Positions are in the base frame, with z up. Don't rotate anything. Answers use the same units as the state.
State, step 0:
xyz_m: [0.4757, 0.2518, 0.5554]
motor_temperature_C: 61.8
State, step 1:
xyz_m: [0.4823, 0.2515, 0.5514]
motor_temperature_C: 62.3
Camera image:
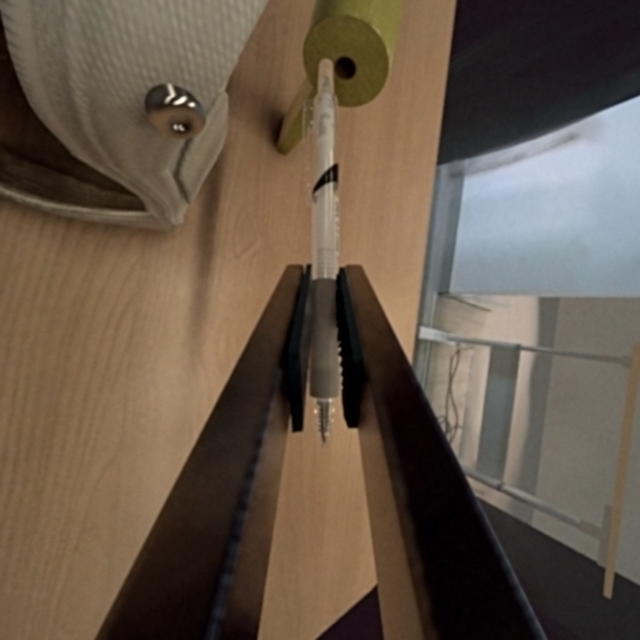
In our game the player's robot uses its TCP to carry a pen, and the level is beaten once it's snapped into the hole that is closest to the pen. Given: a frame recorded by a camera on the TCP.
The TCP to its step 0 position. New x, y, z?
[0.4757, 0.2518, 0.5554]
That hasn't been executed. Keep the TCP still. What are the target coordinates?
[0.4823, 0.2515, 0.5514]
